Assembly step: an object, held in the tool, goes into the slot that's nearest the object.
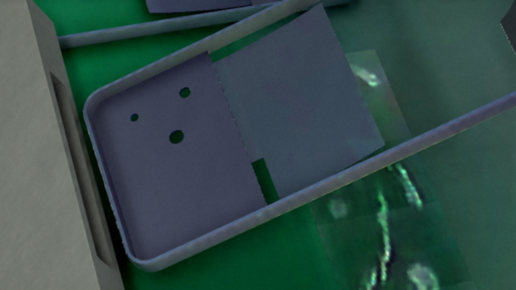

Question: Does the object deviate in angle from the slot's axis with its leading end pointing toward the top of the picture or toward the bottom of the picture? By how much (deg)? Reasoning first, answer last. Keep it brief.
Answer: Leading end at [106, 186]
50 mm back along its center line: [234, 124]
If it were straight, that would be at [233, 124]
The difference has a component of 1.0 px toward the bottom of the picture
At about 2.9 px/mm, that's 1.0 / 2.9 = 0.3 mm
Its back end leans asin(0.3 / 50) = 0° that way
=> 0 degrees

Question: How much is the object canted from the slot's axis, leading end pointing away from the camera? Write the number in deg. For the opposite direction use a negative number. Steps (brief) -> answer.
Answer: Leading end at [106, 186]
50 mm back along its center line: [234, 124]
If it were straight, that would be at [233, 124]
The difference has a component of 1.3 px further from the camera
At about 0.52 px/mm, that's 1.3 / 0.52 = 2.5 mm
Its back end leans asin(2.5 / 50) = 3° that way, so its leading end points nearer to the camera
=> -3

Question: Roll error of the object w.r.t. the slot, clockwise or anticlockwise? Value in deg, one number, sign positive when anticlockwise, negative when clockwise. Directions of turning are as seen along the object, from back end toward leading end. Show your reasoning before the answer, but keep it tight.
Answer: Across its leading end, its midline runs from [83, 110] to [131, 267]
Matched to the slot, that would run from [84, 111] to [131, 267]
So it's rolled about 1° anticlockwise
=> 1

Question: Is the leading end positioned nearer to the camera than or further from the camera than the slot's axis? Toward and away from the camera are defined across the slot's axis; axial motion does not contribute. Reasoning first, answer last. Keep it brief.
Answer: Leading end at [106, 186], slot at [80, 167]
Gap along the axis ≈ 4.2 mm
Pushed straight in, it lands at [96, 191]
Its miss has a component of 3.3 px further from the camera
Scale that way ≈ 0.81 px/mm
Offset = 3.3 / 0.81 = 4.1 mm
=> Further

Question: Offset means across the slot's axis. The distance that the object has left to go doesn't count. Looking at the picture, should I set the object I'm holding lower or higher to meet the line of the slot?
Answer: higher

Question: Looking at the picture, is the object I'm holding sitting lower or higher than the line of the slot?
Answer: lower

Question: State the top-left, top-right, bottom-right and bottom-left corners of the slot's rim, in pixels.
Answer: [48, 69], [65, 86], [114, 271], [97, 257]

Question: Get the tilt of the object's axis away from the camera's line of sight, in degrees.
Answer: 77 degrees

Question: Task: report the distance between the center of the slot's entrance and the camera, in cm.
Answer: 51.2 cm

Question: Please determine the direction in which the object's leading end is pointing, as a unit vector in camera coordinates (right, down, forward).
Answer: [-0.90, 0.43, 0.12]

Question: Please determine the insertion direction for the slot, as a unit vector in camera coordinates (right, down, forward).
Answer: [-0.89, 0.43, 0.17]

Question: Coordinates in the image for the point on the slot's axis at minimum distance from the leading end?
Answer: [91, 161]
